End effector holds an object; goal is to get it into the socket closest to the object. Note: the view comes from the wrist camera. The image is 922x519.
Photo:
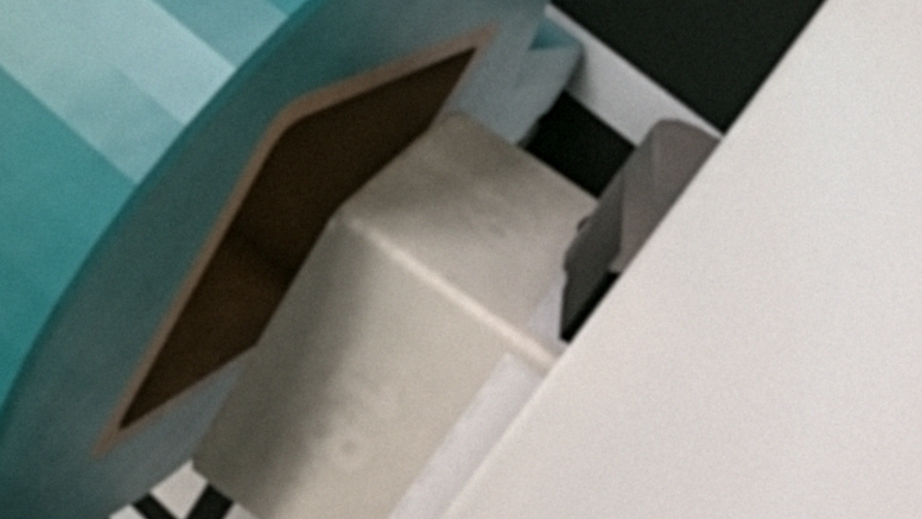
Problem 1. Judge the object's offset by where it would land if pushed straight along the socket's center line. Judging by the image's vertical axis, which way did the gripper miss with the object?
Down
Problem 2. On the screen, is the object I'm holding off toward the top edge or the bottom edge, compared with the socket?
bottom
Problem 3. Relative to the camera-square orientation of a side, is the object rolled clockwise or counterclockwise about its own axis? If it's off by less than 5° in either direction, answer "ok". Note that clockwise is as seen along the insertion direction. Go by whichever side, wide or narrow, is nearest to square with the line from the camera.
Counterclockwise
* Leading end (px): x=325, y=277
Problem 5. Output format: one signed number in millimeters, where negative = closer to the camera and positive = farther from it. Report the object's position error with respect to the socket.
2.8
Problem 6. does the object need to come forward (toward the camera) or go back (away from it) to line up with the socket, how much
forward, 2.8 mm
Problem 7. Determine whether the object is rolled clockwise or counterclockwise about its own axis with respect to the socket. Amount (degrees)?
Clockwise, 1°
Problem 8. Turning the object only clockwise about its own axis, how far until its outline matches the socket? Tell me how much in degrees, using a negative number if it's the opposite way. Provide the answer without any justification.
-1
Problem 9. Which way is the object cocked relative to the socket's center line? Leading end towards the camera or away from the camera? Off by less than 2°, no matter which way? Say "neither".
Towards
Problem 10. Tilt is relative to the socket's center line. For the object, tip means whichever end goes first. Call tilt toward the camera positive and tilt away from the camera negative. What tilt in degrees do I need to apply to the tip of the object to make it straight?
-6°
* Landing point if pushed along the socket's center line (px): x=297, y=253
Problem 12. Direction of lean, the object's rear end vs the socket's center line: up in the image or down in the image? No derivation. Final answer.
Up
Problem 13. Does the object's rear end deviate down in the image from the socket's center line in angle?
No
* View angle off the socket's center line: 75°
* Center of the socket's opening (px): x=304, y=231
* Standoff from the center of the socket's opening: 3.5 mm
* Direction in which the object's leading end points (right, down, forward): [-0.81, -0.57, 0.15]
